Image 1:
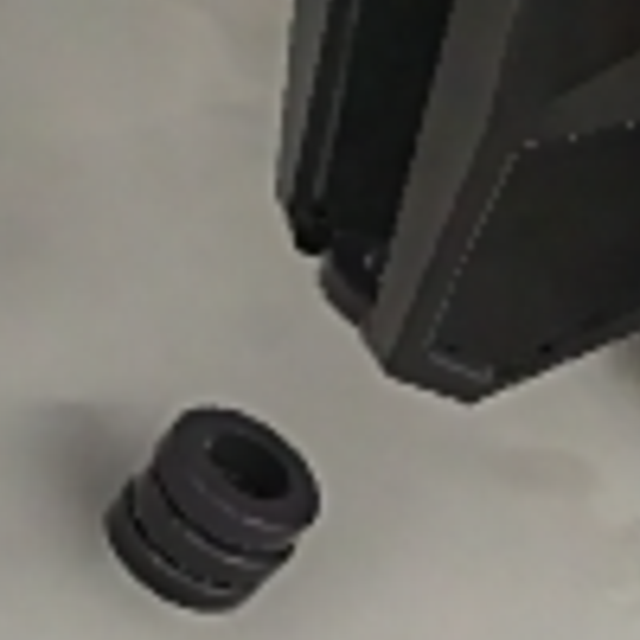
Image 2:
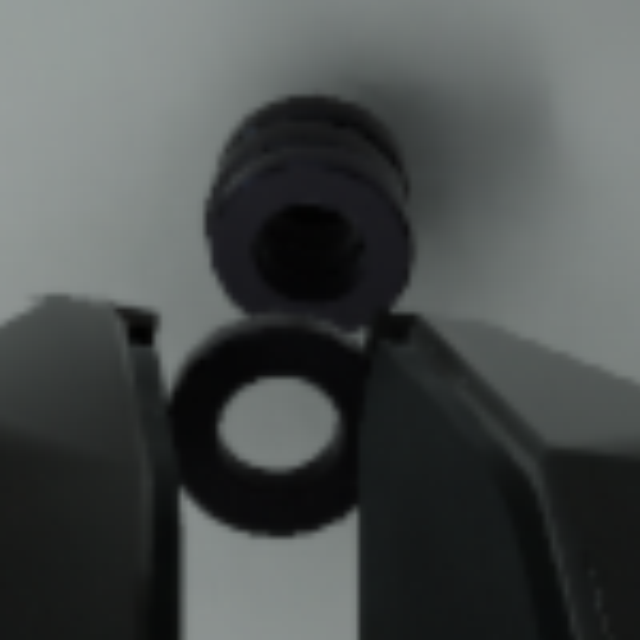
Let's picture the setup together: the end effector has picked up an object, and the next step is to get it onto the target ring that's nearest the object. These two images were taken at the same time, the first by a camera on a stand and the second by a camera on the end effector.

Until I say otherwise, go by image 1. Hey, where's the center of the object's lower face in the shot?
(398, 305)
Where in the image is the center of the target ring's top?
(250, 465)
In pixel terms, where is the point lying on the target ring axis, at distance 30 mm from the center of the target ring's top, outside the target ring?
(582, 107)
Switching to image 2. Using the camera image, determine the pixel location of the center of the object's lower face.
(277, 415)
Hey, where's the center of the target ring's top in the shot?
(310, 254)
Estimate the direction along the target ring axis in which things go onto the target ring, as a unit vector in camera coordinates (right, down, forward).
[0.18, -0.52, 0.84]
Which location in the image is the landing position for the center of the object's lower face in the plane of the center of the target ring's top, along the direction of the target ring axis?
(304, 249)
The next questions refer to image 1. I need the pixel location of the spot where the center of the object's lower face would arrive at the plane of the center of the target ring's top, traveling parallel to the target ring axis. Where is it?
(248, 467)
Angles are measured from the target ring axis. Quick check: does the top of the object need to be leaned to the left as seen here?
No.
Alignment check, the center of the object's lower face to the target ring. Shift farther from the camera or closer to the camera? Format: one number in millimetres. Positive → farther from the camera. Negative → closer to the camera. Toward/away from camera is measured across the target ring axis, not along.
0
